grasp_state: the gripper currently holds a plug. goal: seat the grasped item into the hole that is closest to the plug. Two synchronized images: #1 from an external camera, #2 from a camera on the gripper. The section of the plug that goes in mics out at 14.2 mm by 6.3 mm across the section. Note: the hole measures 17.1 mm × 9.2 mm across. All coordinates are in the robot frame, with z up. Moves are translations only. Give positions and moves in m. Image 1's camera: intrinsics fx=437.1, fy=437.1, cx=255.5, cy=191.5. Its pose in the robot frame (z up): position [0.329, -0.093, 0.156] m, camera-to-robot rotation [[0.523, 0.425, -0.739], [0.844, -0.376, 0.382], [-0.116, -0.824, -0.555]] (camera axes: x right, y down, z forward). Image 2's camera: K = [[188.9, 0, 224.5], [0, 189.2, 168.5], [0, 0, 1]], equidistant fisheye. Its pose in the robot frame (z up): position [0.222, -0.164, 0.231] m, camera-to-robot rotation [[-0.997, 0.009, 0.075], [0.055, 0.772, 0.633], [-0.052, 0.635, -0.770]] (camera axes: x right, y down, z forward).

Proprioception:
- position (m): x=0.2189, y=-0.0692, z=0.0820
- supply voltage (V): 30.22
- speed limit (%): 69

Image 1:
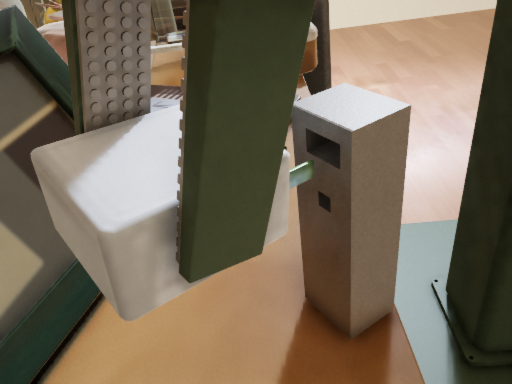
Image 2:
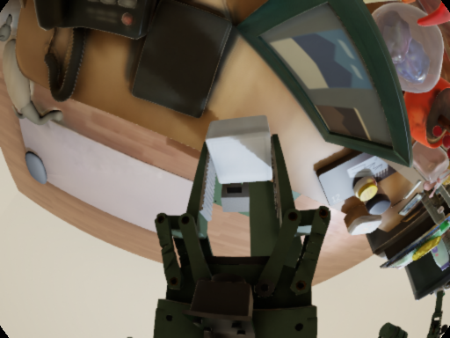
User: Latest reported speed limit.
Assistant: 69%
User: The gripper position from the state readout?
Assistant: x=0.2189, y=-0.0692, z=0.0820
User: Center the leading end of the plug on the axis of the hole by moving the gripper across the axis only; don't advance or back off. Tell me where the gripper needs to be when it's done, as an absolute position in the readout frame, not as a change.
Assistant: x=0.2216, y=-0.0691, z=0.0847
